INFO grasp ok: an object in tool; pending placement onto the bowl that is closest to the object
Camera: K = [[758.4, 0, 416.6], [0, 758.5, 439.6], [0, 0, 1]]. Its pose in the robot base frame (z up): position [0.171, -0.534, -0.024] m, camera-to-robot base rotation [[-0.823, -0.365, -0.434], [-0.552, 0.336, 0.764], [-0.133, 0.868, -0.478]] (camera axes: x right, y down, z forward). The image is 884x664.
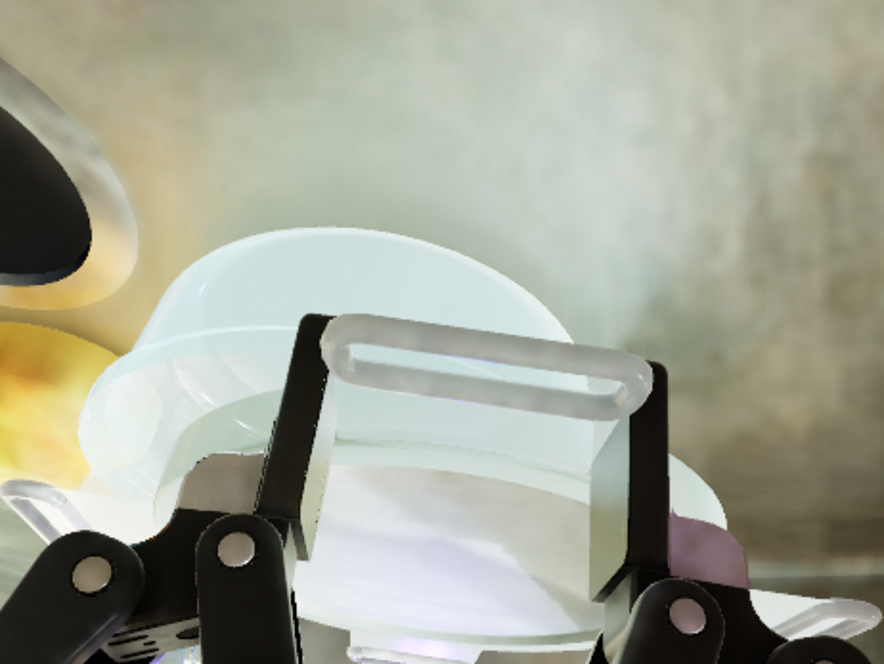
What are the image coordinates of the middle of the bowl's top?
(351, 483)
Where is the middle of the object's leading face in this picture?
(437, 531)
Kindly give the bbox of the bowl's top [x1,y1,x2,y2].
[86, 324, 613, 573]
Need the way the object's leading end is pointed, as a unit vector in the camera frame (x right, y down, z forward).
[0.13, -0.87, 0.48]
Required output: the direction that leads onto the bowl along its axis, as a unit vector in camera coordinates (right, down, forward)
[0.13, -0.87, 0.48]
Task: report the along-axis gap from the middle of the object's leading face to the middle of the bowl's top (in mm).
8 mm
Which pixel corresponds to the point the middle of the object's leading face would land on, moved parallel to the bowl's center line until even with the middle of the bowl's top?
(441, 505)
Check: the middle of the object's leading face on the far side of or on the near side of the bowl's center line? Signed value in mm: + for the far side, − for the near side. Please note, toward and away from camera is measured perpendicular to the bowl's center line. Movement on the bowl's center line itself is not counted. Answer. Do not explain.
+5
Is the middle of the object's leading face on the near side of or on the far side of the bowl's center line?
far side
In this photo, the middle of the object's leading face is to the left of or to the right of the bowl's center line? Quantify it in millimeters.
right, 26 mm
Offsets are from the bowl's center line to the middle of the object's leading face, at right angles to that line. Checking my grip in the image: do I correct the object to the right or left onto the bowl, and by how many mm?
Left, 26 mm
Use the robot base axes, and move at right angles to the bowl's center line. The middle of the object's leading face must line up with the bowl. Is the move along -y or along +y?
+y
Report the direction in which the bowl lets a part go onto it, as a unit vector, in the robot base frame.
[0.00, 0.00, -1.00]
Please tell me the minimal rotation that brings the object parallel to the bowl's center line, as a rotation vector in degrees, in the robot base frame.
[0, 0, 0]
